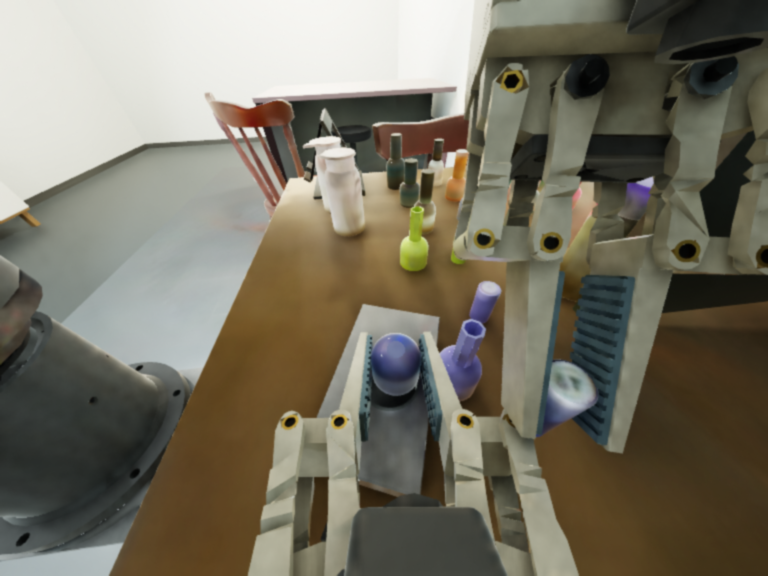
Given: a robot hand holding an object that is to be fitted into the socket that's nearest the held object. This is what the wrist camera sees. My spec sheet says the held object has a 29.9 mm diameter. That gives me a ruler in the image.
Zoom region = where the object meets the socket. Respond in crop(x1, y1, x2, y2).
crop(320, 310, 450, 440)
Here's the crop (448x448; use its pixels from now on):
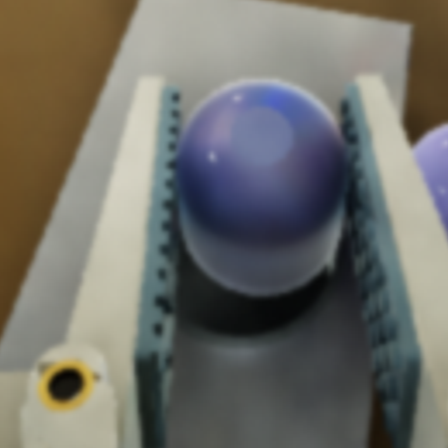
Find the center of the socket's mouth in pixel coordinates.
(239, 236)
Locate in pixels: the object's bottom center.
(260, 215)
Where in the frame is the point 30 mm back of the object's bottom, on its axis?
(261, 142)
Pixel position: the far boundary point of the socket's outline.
(240, 150)
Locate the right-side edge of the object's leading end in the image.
(339, 216)
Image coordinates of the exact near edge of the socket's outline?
(239, 337)
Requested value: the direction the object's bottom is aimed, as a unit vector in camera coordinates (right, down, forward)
[0.03, 0.66, 0.75]
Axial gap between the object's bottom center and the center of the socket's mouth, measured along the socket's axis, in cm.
0.09 cm
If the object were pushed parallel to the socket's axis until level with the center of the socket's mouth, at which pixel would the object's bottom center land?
(260, 218)
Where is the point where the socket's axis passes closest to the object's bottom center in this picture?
(239, 233)
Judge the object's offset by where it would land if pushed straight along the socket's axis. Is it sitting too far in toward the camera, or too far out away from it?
Too far out away from it
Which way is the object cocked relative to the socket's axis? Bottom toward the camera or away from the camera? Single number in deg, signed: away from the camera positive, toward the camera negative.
+4
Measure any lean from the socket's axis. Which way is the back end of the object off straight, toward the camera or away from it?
Toward the camera, by 4°.
